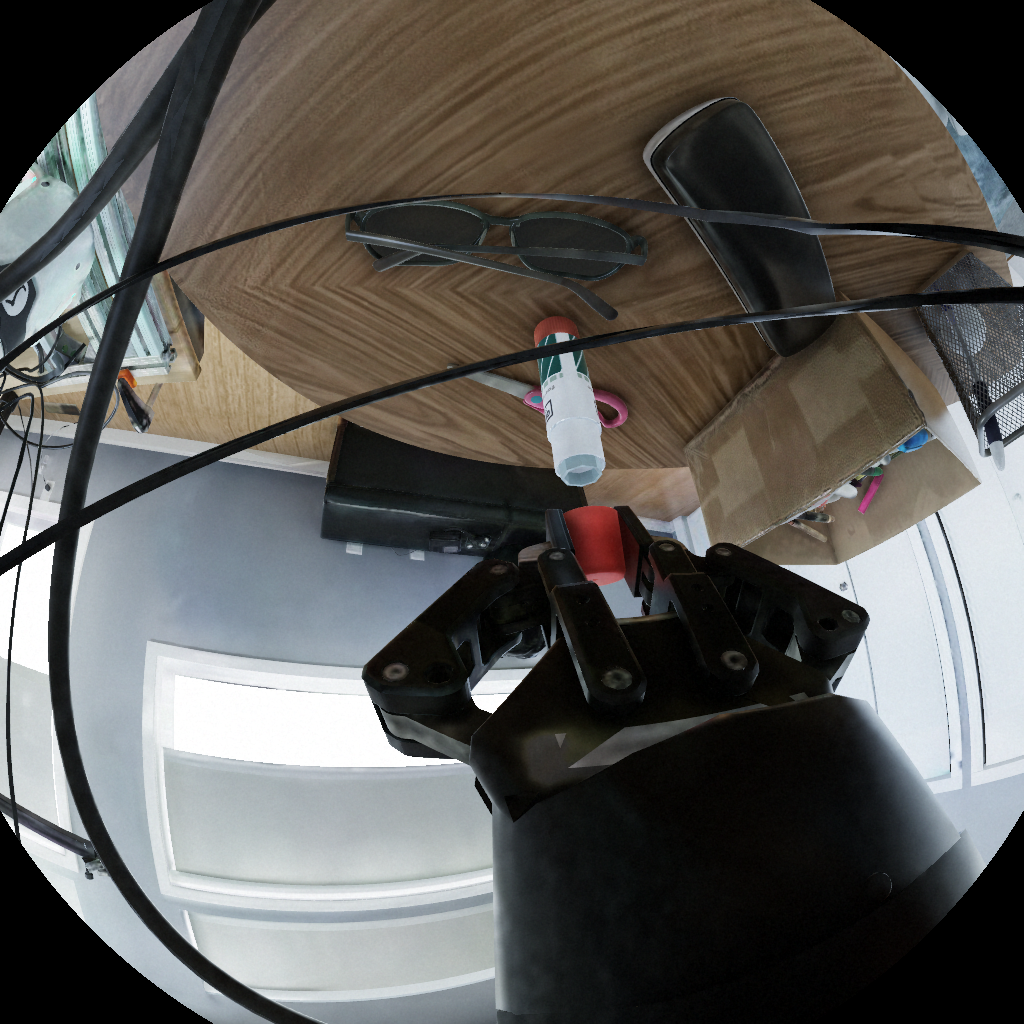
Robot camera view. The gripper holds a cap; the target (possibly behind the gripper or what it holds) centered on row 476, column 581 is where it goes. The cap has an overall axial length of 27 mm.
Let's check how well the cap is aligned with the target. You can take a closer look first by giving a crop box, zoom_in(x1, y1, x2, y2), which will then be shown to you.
zoom_in(490, 410, 670, 590)
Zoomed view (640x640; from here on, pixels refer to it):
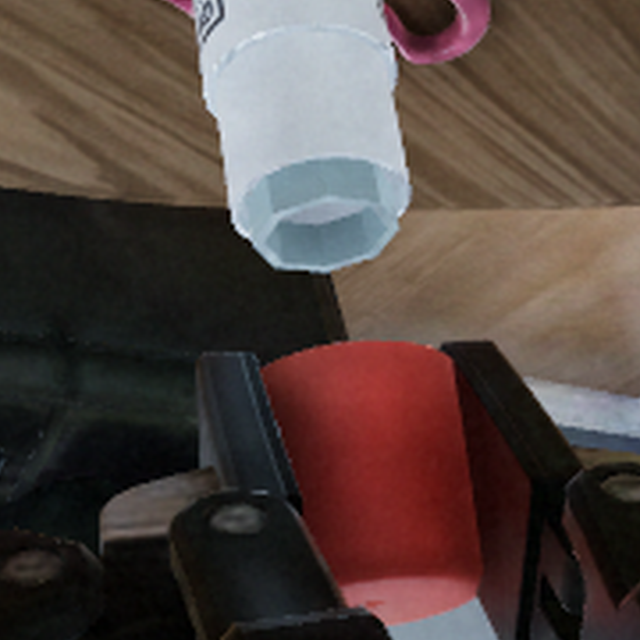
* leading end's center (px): (347,386)
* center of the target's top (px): (325,235)
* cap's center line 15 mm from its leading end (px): (363,507)
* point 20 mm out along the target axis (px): (347,377)
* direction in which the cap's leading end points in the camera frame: [-0.05, -0.91, 0.41]
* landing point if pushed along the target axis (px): (322,220)
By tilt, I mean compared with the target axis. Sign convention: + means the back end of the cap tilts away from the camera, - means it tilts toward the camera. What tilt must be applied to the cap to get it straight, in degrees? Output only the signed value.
-1.9
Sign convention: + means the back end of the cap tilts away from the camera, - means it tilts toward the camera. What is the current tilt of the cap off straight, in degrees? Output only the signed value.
+1.9
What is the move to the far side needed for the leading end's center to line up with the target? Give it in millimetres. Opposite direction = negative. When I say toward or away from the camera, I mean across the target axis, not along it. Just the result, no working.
4
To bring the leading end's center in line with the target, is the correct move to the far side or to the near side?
far side
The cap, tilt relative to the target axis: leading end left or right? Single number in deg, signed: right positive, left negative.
0.3
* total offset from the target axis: 4 mm
